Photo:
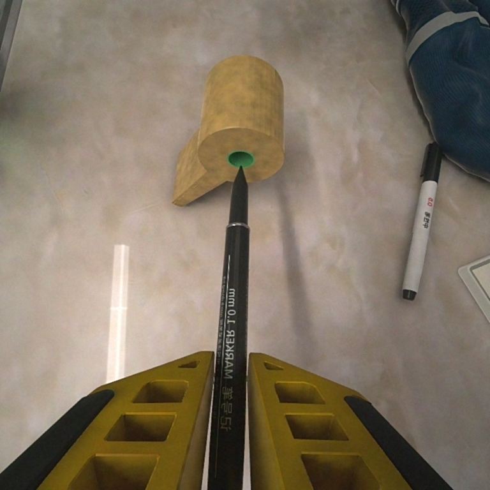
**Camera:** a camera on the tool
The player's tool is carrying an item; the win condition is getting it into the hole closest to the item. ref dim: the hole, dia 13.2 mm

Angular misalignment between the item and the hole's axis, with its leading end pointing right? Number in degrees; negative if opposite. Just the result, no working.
0

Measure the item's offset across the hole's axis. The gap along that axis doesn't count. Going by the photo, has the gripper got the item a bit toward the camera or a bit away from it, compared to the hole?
A bit toward the camera, 1.5 mm.

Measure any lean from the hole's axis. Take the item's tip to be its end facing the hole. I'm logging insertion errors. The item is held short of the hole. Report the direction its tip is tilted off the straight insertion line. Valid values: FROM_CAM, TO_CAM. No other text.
FROM_CAM

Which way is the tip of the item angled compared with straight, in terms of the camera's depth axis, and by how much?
Away from the camera, 12°

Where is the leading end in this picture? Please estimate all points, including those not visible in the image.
(241, 165)

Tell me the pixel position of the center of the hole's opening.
(240, 159)

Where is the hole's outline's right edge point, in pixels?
(253, 160)

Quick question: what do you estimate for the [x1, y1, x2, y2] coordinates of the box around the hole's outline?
[228, 151, 253, 167]

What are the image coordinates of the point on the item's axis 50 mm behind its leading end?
(236, 248)

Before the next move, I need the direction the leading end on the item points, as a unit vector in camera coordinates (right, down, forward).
[0.03, -0.86, 0.50]

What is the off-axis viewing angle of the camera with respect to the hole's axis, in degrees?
53°

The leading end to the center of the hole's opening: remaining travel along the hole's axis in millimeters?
4.6 mm

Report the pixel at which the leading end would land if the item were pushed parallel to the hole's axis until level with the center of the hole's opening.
(241, 157)
